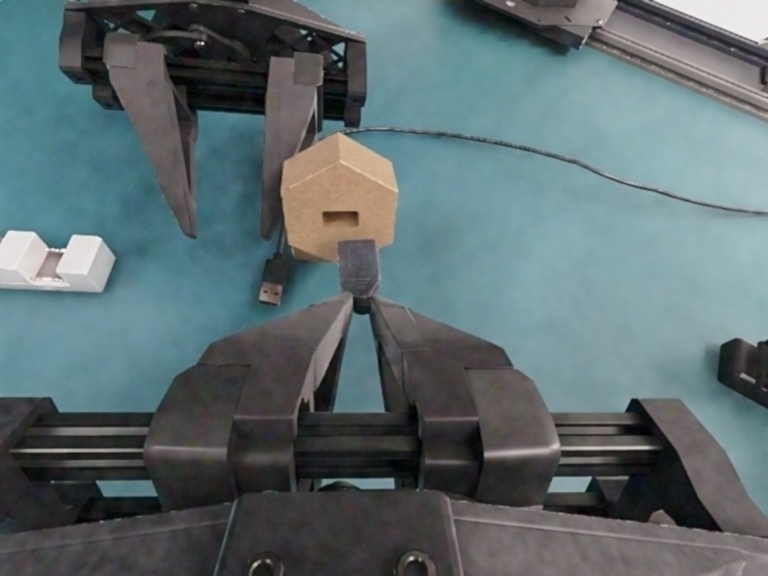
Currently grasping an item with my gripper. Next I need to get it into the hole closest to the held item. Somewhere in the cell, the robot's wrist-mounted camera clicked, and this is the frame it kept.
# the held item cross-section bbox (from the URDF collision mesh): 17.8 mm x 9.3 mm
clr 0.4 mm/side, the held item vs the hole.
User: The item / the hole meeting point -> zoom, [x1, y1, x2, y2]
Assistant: [280, 170, 440, 330]
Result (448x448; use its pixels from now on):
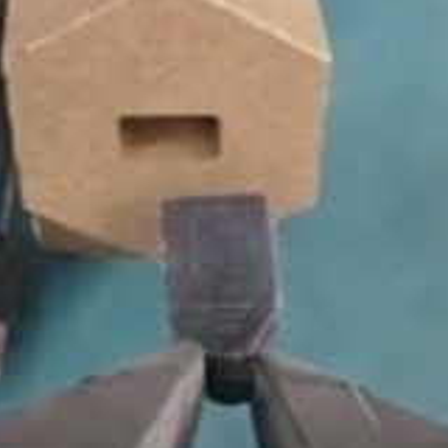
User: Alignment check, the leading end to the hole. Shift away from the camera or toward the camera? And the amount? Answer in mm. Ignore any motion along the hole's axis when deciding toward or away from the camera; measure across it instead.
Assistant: away, 3.1 mm
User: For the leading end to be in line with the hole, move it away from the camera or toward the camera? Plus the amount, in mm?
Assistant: away, 3.1 mm
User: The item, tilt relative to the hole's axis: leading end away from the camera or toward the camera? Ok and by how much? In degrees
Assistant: toward, 9°
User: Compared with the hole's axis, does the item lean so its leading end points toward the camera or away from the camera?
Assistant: toward
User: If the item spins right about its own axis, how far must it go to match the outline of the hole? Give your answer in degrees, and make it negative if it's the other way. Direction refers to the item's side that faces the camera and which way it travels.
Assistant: 1
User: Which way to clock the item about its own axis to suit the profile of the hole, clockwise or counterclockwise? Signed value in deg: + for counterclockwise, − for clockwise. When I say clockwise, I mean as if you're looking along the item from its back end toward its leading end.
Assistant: -1
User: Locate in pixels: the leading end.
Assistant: (214, 211)
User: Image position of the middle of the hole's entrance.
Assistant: (170, 138)
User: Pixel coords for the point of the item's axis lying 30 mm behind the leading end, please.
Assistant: (227, 367)
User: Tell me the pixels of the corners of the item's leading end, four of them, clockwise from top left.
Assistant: (159, 194), (269, 190), (266, 227), (161, 231)
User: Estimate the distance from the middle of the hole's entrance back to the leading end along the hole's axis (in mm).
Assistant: 24.5 mm
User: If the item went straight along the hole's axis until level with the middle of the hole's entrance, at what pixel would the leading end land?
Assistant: (206, 121)
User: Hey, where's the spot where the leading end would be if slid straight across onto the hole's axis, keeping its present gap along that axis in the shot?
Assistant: (175, 228)
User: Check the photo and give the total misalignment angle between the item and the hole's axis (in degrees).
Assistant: 9°
